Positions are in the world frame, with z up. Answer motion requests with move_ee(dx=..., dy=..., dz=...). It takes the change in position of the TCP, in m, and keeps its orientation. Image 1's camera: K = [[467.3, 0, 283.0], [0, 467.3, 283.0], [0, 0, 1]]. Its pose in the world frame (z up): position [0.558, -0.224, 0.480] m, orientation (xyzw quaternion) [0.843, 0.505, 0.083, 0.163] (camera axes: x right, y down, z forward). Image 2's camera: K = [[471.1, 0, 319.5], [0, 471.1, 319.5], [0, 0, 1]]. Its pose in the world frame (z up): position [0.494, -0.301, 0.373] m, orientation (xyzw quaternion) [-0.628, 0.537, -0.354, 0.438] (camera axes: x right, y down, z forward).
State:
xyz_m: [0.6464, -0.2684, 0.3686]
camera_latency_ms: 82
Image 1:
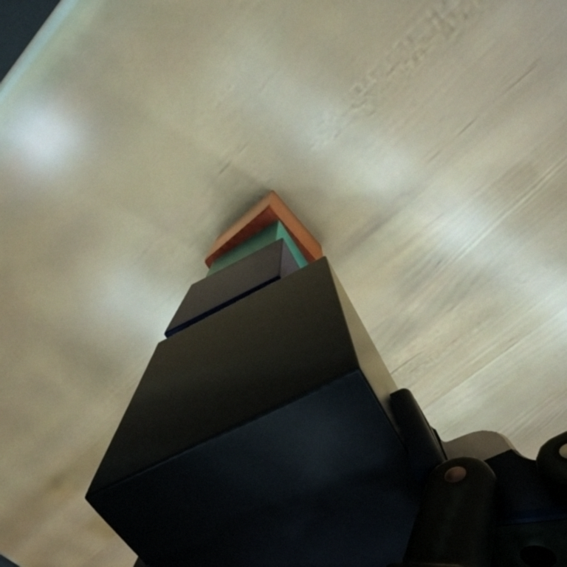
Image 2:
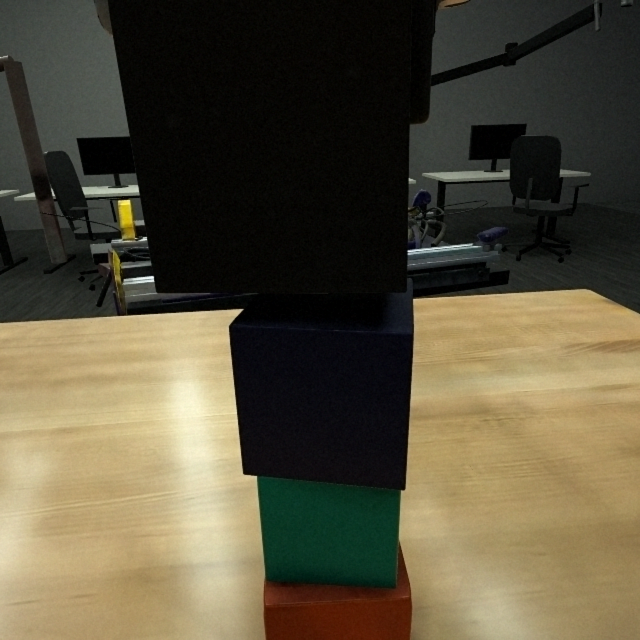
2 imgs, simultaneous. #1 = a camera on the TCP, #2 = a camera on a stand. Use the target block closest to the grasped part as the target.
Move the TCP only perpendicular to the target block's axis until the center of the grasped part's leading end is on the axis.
move_ee(dx=-0.0063, dy=-0.0105, dz=0.0000)
